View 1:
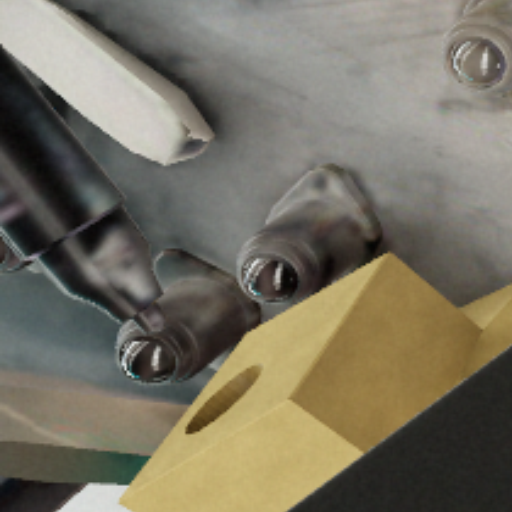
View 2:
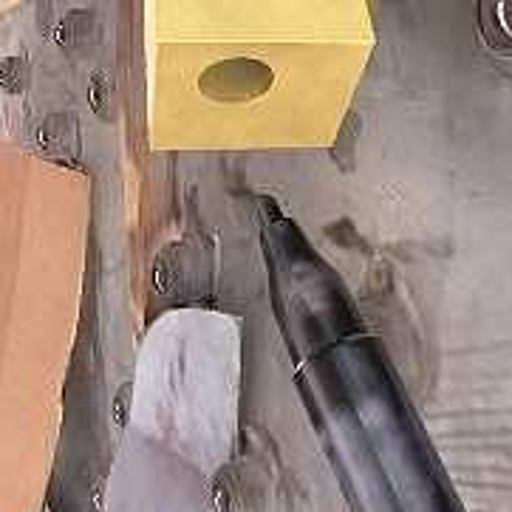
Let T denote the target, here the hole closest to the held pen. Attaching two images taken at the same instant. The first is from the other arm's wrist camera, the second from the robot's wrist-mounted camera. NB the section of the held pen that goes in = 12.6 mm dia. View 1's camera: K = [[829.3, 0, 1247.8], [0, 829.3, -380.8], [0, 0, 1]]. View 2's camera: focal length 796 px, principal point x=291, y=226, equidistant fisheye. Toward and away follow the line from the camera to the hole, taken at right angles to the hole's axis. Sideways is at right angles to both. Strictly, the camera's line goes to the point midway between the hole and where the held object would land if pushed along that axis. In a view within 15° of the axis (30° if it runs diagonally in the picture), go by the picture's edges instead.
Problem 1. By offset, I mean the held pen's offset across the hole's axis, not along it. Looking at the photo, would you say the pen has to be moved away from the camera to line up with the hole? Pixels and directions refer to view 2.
No

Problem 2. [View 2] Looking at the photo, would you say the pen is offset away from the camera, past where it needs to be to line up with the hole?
Yes

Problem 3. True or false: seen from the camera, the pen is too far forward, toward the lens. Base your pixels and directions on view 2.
False

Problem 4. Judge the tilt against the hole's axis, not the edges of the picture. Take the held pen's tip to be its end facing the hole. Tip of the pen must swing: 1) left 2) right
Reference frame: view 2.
2

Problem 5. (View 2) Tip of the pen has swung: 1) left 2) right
1

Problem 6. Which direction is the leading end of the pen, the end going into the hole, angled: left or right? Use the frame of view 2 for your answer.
left

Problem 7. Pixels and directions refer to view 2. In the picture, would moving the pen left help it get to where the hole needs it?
Yes

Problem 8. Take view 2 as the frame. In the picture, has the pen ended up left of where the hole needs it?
No
